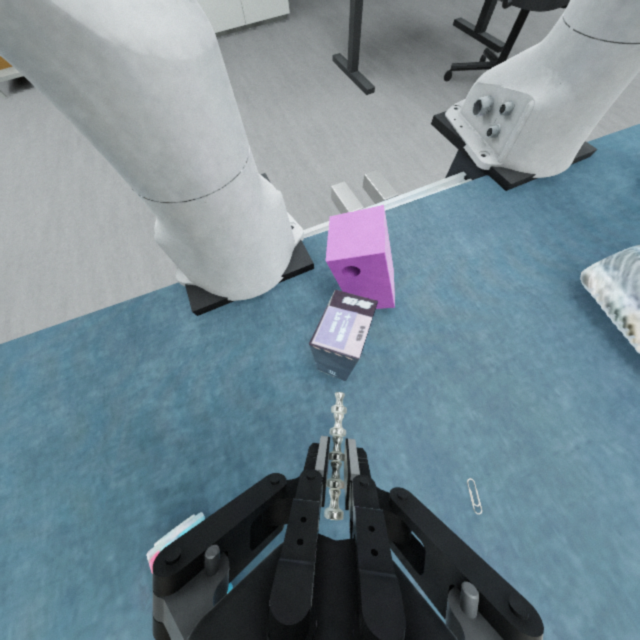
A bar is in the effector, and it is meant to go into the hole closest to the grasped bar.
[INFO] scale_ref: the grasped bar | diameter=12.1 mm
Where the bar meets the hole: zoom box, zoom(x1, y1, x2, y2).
zoom(240, 200, 500, 460)
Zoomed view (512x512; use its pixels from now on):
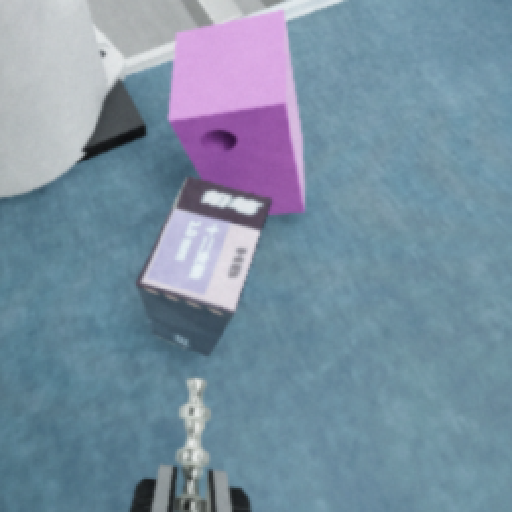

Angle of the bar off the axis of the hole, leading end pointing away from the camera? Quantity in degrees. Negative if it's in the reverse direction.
9

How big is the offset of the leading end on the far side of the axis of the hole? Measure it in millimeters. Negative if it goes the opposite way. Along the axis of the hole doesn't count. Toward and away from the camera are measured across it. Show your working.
Leading end at (196, 378), hole at (218, 141)
Gap along the axis ≈ 111.2 mm
Pushed straight in, it lands at (208, 146)
Its miss has a component of 6.1 px away from the camera
Scale that way ≈ 1.15 px/mm
Offset = 6.1 / 1.15 = 5.3 mm
Answer: 5.3

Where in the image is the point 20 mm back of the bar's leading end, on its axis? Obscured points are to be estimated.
(194, 431)

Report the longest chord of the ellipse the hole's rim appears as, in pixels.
37

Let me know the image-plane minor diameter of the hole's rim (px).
21

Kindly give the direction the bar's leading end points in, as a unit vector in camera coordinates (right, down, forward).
[0.09, -0.85, 0.52]

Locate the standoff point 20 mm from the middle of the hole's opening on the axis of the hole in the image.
(217, 177)

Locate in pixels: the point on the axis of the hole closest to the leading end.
(208, 378)
